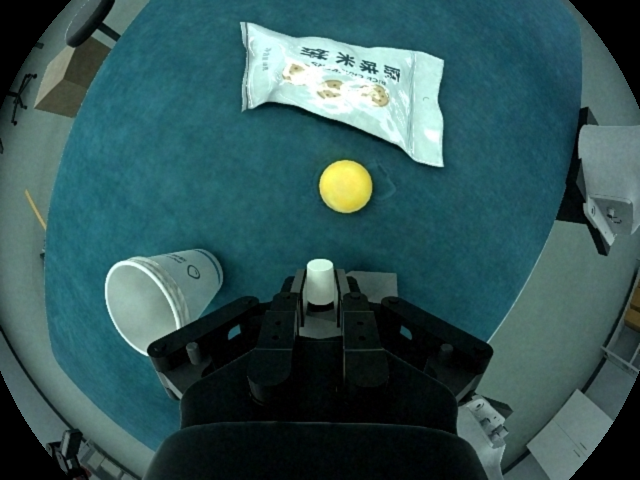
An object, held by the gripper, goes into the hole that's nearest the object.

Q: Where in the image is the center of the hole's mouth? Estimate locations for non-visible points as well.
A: (322, 304)

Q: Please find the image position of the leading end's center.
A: (320, 296)

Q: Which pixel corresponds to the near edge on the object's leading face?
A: (321, 305)

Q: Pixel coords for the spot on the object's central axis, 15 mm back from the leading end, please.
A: (320, 277)

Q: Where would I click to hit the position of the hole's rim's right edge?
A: (338, 302)

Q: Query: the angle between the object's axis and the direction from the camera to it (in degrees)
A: 54

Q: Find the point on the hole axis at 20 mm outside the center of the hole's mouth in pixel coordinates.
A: (318, 276)

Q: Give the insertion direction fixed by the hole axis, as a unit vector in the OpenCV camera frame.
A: [0.14, 0.98, 0.15]

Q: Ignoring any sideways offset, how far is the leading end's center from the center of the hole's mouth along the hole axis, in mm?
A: 6.0 mm

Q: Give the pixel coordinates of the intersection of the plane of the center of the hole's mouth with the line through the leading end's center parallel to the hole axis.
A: (321, 304)

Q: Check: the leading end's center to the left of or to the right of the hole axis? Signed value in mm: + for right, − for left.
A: -0.3

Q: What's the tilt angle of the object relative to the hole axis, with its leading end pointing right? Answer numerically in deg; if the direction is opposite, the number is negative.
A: -6

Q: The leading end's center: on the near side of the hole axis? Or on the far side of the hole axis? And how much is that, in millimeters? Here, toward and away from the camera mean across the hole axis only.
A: 0.1 mm to the near side

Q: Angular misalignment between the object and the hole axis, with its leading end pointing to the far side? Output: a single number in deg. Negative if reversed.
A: 14

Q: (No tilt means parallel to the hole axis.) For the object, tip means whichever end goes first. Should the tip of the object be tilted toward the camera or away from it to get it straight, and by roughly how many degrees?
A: Toward the camera, 14°
